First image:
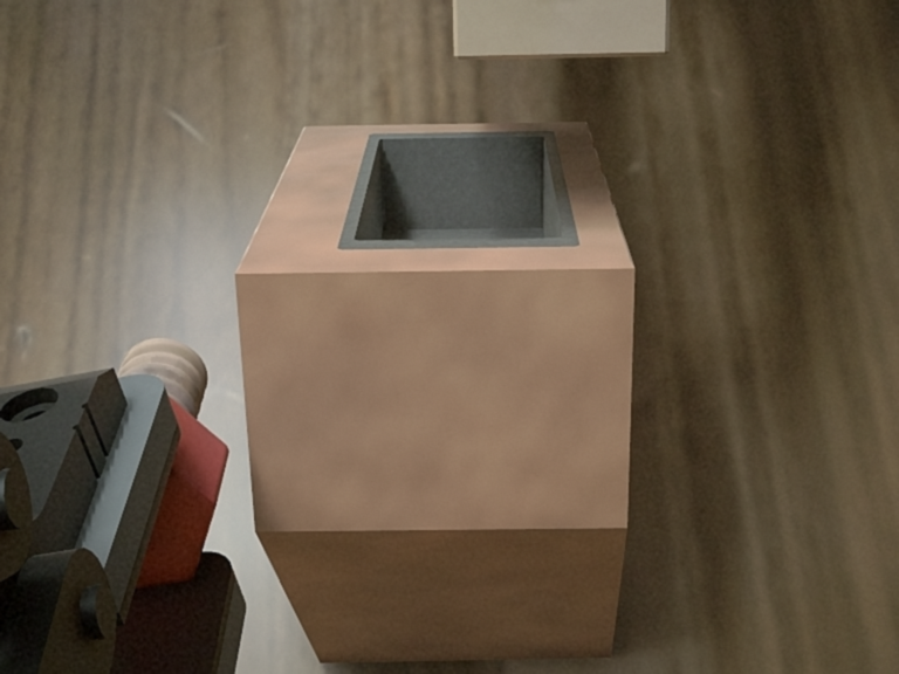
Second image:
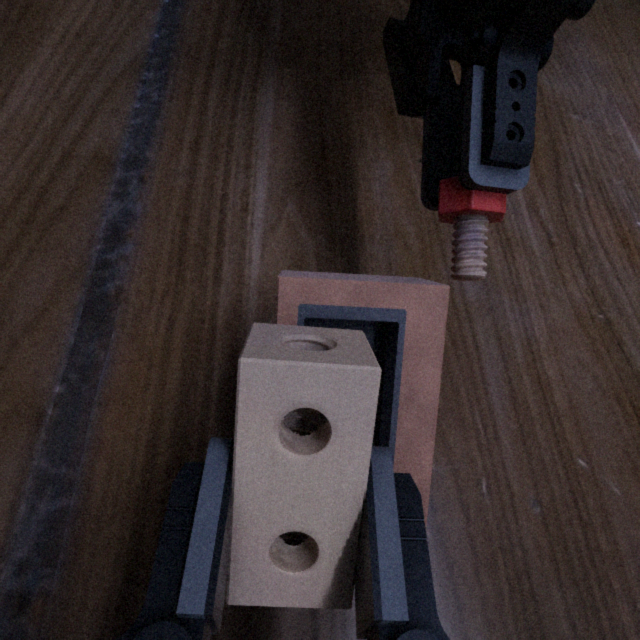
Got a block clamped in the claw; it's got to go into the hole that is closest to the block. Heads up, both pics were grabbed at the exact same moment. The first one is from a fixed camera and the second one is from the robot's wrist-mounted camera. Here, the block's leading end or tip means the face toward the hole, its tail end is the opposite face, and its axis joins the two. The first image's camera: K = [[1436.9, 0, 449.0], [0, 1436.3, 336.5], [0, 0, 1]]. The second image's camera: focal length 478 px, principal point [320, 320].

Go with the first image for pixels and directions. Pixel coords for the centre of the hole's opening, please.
[460, 182]
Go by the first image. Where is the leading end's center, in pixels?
[555, 40]
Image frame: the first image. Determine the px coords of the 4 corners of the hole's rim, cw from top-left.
[379, 139], [543, 136], [563, 237], [353, 240]
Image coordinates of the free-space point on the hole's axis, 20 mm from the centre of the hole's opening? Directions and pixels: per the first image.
[458, 62]
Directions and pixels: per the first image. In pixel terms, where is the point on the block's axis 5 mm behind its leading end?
[554, 8]
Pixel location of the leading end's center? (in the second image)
[299, 431]
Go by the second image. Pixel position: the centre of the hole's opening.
[345, 412]
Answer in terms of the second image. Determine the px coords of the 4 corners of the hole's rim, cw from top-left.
[304, 317], [399, 322], [384, 501], [294, 499]
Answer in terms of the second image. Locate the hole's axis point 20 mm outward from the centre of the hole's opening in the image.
[352, 436]
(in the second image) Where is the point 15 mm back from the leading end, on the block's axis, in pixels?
[299, 459]
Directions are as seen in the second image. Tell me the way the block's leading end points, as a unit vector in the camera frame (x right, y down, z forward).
[-0.04, -0.25, 0.97]
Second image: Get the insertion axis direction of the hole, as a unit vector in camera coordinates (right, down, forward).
[-0.04, -0.15, 0.99]
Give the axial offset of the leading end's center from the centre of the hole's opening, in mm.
23.6 mm
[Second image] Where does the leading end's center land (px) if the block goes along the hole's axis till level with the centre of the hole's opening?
[299, 403]
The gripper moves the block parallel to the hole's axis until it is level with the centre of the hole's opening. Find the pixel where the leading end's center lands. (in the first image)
[554, 184]
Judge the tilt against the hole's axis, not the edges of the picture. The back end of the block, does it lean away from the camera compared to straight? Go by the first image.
Yes
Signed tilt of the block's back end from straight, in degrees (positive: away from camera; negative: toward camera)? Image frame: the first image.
+5°
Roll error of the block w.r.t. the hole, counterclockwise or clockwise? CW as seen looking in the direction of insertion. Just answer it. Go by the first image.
Clockwise
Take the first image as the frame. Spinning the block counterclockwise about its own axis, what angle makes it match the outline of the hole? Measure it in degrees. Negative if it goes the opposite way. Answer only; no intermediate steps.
2
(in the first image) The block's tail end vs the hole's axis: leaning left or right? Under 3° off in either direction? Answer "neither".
neither
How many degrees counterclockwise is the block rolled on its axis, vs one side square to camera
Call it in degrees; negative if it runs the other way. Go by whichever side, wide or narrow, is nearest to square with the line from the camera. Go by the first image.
2
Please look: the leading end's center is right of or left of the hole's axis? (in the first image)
Right
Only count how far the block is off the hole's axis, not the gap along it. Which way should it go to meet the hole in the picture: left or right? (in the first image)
Left
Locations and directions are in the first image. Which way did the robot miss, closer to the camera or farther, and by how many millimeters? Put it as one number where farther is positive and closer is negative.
-2.1 mm
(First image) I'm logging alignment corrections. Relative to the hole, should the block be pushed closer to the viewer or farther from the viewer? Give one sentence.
It should be pushed farther from the viewer.
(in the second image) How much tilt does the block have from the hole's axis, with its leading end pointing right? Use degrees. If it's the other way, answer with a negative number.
1
